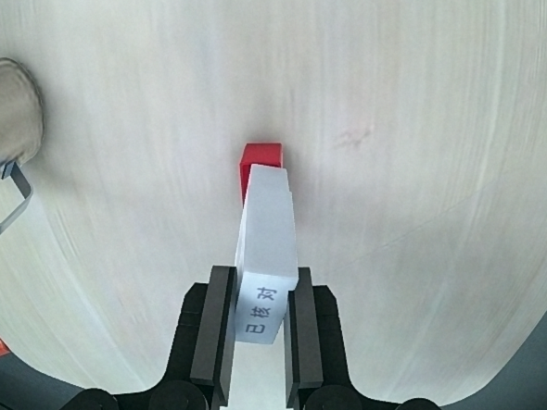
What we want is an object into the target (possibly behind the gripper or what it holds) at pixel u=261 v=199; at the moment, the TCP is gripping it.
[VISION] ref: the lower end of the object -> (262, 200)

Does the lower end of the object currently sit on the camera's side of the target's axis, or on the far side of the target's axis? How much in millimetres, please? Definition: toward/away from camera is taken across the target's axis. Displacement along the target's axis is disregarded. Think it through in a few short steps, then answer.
Leading end at (262, 200), target at (261, 199)
Gap along the axis ≈ 0.9 mm
Pushed straight in, it lands at (262, 199)
Its miss has a component of 0.2 px towards the camera
Scale that way ≈ 1.89 px/mm
Offset = 0.2 / 1.89 = 0.1 mm
=> 0.1 mm to the camera's side

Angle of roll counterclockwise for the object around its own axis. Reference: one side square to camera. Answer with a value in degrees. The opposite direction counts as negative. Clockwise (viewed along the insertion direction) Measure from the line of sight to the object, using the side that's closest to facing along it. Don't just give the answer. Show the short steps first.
Across its leading end, its midline runs from (245, 197) to (278, 203)
Square to the camera, that would run from (245, 200) to (279, 200)
So it's rolled about 9° clockwise
=> -9

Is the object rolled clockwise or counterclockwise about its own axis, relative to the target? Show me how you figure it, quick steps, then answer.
Across its leading end, its midline runs from (245, 197) to (278, 203)
Matched to the target, that would run from (245, 201) to (279, 200)
So it's rolled about 12° clockwise
=> clockwise

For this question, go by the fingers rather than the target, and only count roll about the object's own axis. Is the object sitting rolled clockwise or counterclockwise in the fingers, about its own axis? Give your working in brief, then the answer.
Across its leading end, its midline runs from (245, 197) to (278, 203)
Square in the fingers, that would run from (245, 200) to (279, 200)
So it's rolled about 10° clockwise
=> clockwise

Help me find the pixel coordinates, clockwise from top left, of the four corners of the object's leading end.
(251, 163), (287, 169), (271, 233), (239, 228)

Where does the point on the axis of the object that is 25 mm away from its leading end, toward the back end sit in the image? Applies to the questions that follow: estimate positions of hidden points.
(261, 235)

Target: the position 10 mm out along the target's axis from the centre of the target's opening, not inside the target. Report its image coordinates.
(259, 212)

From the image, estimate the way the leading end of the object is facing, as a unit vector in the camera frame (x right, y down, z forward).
[0.03, -0.43, 0.90]

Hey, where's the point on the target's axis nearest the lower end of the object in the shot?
(261, 200)

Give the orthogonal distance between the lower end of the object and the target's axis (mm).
0.2
